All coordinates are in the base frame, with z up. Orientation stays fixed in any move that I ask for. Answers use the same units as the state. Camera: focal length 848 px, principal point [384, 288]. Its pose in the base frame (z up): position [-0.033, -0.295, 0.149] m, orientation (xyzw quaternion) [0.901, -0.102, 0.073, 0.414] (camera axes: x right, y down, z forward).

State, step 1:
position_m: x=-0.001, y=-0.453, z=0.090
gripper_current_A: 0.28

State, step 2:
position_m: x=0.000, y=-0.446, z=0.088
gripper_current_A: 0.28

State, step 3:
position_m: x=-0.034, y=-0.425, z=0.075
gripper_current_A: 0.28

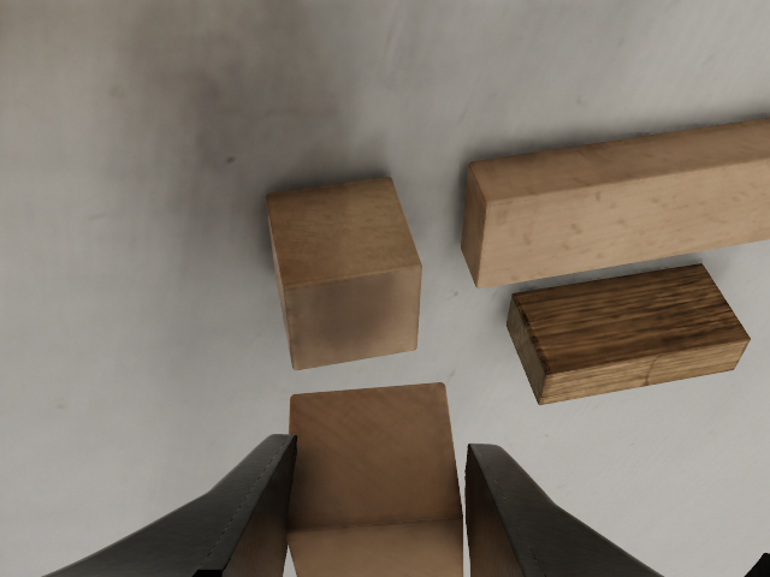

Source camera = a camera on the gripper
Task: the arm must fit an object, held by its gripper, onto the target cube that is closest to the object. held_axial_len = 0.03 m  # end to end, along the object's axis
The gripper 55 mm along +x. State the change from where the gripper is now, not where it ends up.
x=0.055, y=0.000, z=0.000
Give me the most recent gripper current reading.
0.28 A
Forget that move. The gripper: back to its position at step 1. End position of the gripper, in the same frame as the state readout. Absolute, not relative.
x=-0.001, y=-0.453, z=0.090
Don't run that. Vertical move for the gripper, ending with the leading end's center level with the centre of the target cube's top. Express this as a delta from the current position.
x=0.000, y=0.000, z=-0.028
